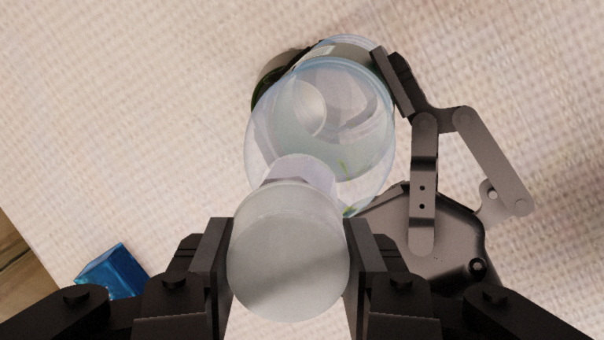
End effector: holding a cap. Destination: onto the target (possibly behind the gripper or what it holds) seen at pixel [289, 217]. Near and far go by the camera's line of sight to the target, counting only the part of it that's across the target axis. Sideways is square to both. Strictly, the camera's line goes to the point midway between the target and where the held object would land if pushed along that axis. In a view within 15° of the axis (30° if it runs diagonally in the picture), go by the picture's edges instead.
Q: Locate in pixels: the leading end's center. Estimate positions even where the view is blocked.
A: (288, 235)
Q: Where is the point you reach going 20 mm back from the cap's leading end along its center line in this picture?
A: (288, 267)
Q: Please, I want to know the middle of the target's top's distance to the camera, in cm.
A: 16.0 cm
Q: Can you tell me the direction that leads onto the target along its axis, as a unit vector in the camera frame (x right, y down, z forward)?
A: [0.16, -0.35, 0.92]
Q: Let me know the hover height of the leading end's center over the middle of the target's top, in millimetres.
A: 5 mm
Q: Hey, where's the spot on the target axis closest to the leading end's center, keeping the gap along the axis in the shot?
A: (286, 224)
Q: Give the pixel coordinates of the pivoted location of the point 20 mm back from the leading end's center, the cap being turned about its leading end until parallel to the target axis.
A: (274, 271)
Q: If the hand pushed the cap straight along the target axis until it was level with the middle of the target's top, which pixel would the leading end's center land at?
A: (291, 227)
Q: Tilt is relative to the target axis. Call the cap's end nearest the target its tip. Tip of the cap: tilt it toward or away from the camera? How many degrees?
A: Toward, 7°
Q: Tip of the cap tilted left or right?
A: Left
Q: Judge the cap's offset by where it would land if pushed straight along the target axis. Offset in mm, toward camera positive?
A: -3 mm
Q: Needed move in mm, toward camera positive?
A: 3 mm
